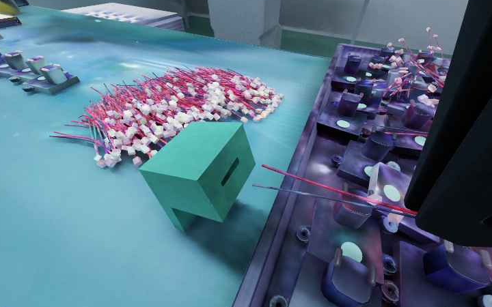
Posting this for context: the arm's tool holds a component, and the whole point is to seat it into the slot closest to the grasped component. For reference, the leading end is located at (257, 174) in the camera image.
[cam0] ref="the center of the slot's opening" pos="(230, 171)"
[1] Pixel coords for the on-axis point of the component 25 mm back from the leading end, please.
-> (316, 190)
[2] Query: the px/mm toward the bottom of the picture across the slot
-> 2.4
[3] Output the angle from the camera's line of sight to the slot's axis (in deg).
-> 57°
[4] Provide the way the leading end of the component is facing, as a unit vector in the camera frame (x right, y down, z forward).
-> [-0.92, -0.21, 0.32]
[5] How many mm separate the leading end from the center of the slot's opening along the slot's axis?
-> 9 mm
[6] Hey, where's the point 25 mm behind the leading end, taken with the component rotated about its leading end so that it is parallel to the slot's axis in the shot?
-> (317, 183)
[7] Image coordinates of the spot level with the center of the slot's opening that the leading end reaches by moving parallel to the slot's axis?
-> (239, 171)
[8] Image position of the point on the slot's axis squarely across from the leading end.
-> (249, 174)
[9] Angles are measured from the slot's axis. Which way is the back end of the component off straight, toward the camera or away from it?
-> Away from the camera, by 8°.
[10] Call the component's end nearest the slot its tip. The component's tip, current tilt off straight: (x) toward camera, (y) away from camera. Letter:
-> x
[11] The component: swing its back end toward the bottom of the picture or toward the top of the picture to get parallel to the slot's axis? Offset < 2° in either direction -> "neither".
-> up
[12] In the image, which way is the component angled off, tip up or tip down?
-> Tip up
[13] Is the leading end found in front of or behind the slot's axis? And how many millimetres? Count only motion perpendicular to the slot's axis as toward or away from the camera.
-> behind, 7 mm
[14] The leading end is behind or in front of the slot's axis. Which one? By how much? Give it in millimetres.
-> behind, 7 mm
